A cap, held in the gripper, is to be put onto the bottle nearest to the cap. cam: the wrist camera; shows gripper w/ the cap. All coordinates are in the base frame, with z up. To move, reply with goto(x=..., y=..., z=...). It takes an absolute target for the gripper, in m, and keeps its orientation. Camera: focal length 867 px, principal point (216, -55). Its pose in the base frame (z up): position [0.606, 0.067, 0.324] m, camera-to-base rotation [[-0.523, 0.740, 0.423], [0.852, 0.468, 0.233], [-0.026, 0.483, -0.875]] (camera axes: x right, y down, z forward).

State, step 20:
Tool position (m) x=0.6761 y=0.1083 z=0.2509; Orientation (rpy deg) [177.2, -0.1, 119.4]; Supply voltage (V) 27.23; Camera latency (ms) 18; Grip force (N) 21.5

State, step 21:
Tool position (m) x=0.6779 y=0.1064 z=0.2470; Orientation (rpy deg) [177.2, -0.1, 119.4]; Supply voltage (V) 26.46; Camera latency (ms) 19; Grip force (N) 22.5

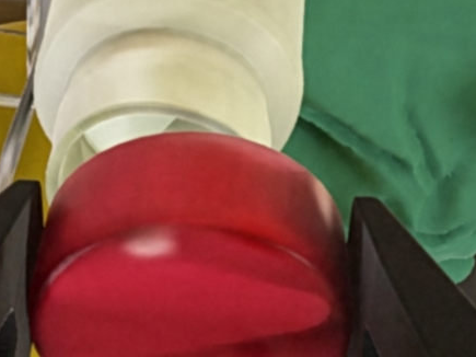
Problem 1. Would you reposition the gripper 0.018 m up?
goto(x=0.6779, y=0.1064, z=0.2650)

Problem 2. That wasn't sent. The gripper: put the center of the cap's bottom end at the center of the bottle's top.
goto(x=0.6863, y=0.1039, z=0.2323)
